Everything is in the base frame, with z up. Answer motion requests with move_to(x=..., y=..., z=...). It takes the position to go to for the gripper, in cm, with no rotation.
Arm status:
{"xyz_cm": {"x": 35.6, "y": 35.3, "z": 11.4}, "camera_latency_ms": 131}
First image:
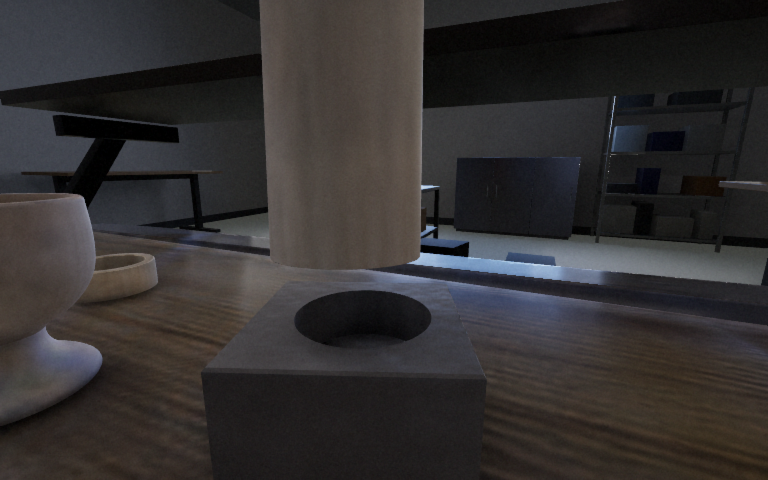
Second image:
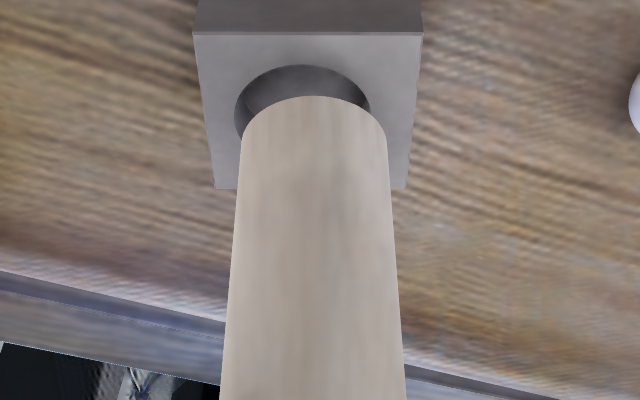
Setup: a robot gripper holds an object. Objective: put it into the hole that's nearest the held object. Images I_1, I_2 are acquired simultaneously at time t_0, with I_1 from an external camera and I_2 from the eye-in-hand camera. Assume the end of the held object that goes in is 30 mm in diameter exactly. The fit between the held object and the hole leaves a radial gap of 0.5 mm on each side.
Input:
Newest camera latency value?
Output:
131 ms
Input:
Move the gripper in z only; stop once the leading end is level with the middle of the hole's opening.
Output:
move_to(x=35.6, y=35.3, z=9.8)
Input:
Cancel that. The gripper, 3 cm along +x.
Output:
move_to(x=38.6, y=35.3, z=11.4)
